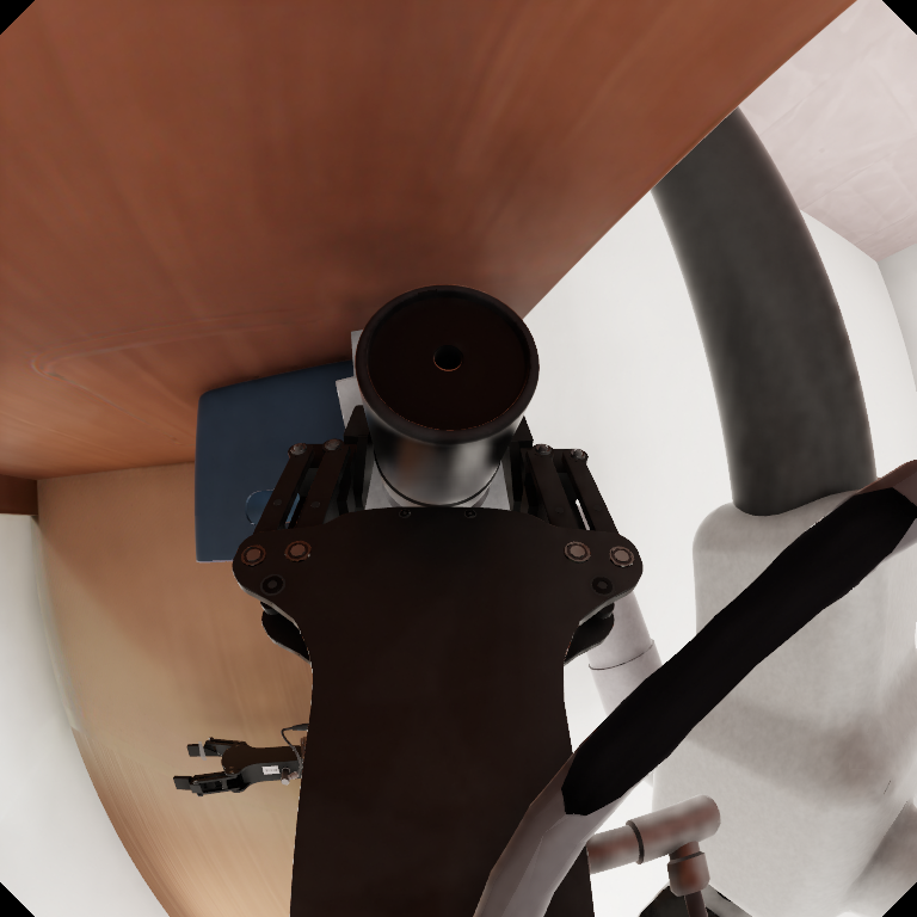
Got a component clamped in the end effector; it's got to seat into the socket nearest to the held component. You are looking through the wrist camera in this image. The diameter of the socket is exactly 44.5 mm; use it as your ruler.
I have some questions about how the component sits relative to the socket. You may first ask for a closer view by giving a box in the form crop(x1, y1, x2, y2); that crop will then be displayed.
crop(240, 340, 650, 750)
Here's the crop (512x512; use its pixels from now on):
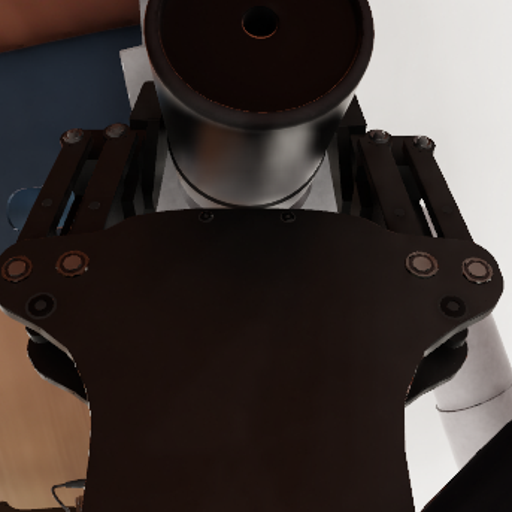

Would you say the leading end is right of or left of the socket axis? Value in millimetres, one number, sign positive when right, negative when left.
0

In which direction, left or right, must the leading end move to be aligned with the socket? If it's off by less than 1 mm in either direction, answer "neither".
neither

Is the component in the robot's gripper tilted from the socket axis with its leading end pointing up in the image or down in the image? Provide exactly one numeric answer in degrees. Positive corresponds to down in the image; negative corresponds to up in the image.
+25

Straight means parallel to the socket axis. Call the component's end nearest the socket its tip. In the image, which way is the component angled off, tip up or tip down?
Tip down

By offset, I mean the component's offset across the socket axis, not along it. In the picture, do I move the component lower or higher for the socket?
Move it lower in the picture.

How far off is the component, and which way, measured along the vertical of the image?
7 mm toward the top

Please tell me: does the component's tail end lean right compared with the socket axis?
yes

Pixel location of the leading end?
(245, 150)

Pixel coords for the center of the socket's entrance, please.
(245, 167)

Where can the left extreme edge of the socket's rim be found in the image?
(175, 167)

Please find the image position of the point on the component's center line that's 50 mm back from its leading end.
(253, 78)

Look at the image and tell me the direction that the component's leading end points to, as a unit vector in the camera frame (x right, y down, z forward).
[-0.08, 0.30, 0.95]

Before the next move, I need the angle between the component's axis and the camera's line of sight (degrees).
18 degrees

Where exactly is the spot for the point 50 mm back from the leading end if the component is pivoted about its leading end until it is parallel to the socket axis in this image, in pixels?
(240, 182)

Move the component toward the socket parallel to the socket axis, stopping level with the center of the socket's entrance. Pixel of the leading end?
(246, 146)

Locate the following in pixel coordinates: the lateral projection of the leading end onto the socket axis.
(244, 172)
